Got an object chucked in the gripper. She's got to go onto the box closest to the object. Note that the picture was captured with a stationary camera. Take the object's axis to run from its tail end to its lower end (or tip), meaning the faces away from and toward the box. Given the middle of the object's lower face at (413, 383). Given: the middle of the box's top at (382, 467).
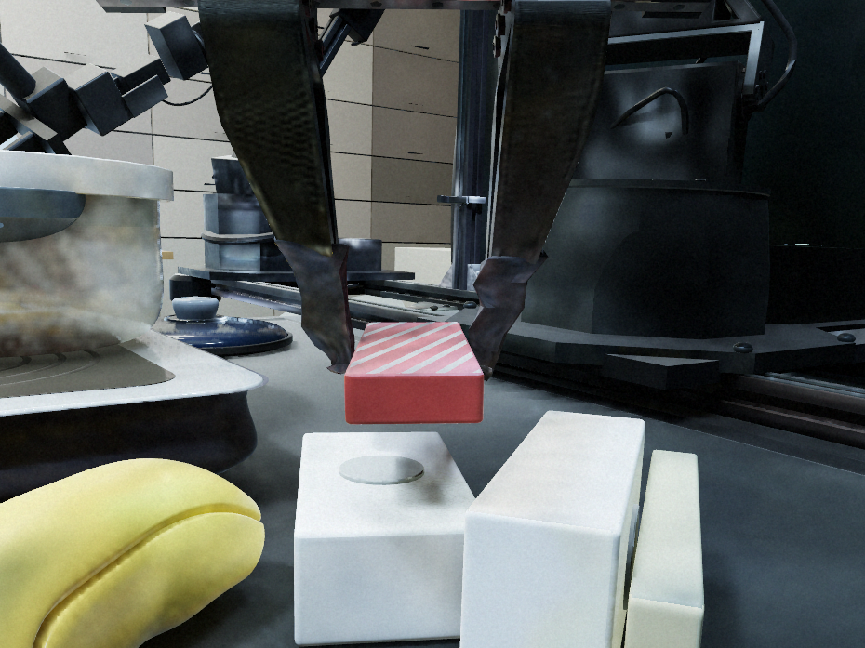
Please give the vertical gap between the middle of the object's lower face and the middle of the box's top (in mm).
17.7 mm

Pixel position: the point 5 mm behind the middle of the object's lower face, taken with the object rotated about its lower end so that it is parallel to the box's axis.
(414, 361)

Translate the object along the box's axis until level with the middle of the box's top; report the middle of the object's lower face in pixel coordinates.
(412, 458)

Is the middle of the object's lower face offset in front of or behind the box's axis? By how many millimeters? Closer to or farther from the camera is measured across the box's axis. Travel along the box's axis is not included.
Behind, 7.2 mm

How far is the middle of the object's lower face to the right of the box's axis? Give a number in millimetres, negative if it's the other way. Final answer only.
6.6

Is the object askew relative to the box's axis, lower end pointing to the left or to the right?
Right

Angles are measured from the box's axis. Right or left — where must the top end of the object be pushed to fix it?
It must be pushed to the right.
